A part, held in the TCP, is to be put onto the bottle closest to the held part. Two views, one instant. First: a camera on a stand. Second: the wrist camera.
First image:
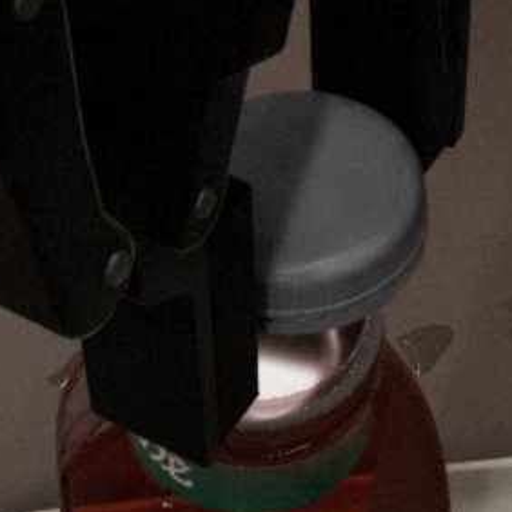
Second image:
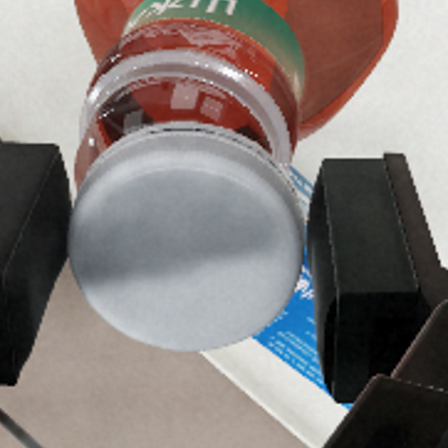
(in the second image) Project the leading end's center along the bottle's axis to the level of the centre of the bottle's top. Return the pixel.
(195, 206)
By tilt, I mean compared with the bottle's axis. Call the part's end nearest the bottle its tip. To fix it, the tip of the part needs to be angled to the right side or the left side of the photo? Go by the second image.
It needs to be angled to the right side.
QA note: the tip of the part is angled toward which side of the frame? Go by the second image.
Left
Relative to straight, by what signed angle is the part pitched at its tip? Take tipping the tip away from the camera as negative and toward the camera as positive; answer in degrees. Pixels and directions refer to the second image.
-11°
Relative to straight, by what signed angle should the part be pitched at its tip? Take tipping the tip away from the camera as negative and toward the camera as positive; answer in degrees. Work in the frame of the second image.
+11°
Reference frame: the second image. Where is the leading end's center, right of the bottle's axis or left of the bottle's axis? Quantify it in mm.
right, 5 mm
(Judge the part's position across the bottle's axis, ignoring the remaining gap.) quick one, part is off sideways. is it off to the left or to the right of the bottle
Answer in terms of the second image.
to the right
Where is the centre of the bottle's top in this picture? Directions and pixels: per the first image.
(256, 265)
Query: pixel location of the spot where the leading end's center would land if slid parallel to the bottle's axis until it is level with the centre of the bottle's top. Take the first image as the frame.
(292, 254)
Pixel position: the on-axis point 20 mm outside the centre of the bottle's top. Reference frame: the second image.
(144, 255)
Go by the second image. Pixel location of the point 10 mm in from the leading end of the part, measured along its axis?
(184, 254)
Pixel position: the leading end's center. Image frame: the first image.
(293, 232)
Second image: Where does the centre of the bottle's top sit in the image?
(169, 187)
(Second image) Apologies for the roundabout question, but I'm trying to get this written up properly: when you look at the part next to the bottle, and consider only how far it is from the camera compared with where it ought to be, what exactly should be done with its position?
Move it closer to the camera
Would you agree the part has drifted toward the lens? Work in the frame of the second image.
No
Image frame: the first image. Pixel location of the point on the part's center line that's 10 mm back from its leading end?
(291, 187)
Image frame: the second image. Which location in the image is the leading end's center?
(188, 227)
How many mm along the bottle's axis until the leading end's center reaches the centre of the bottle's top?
7 mm
